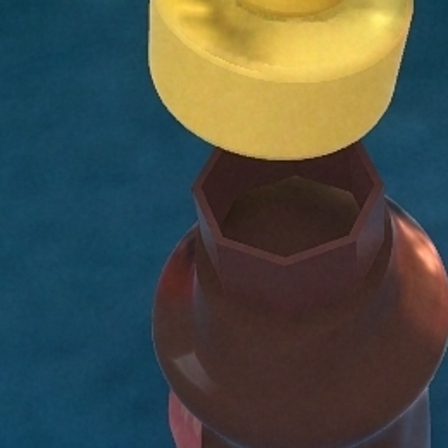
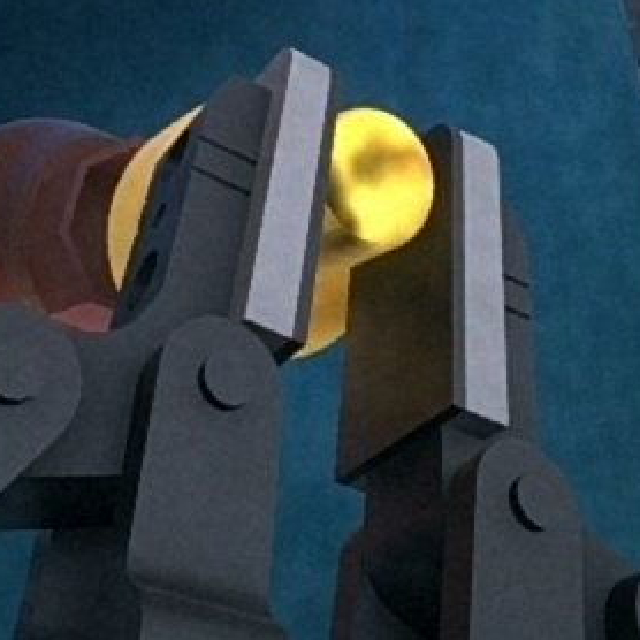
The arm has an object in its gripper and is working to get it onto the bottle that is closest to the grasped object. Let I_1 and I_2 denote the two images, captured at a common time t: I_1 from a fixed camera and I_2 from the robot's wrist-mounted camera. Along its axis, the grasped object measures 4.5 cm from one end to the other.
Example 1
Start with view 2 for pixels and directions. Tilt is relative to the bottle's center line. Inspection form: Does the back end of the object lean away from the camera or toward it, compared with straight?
The back end leans 10° toward the camera.

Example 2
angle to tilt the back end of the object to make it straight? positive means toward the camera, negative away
-10°

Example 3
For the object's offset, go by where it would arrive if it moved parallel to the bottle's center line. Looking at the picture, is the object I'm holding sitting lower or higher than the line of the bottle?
lower

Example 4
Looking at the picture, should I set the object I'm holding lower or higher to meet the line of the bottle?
higher
